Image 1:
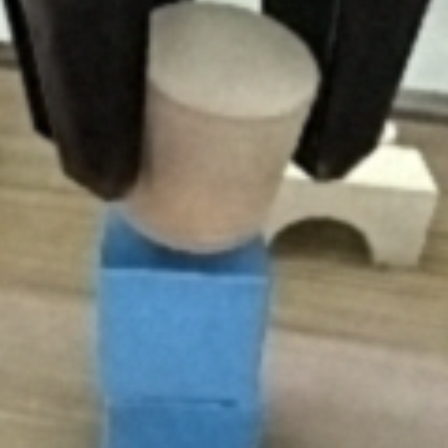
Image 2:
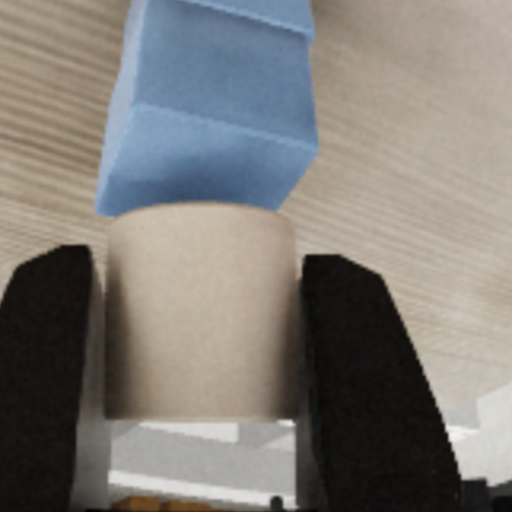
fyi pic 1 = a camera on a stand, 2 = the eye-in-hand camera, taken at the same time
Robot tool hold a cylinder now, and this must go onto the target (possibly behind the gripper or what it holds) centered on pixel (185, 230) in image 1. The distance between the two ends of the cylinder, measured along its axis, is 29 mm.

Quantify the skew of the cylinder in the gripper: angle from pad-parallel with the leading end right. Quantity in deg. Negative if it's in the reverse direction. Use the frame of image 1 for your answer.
0
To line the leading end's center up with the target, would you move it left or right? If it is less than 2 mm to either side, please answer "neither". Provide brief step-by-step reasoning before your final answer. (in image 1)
Leading end at [190, 192], target at [185, 230]
Gap along the axis ≈ 7.6 mm
Pushed straight on, it lands at [186, 230]
Its miss has a component of 1.7 px right
Scale that way ≈ 5.52 px/mm
Offset = 1.7 / 5.52 = 0.3 mm
=> neither
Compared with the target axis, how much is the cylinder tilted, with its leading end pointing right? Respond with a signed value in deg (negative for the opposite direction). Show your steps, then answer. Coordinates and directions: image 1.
Leading end at [190, 192]
20 mm back along its center line: [214, 103]
If it were straight, that would be at [200, 83]
The difference has a component of 15.5 px right
At about 6.25 px/mm, that's 15.5 / 6.25 = 2.5 mm
Its rear end leans asin(2.5 / 20) = 7° that way, so its leading end points left
=> -7
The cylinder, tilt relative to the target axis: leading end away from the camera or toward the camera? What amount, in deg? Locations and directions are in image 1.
Away, 17°
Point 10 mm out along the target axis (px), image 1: [189, 180]
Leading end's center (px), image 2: [201, 227]
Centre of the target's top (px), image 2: [200, 187]
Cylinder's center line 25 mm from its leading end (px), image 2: [201, 392]
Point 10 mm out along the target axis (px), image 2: [199, 240]
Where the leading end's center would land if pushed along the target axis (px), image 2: [202, 187]
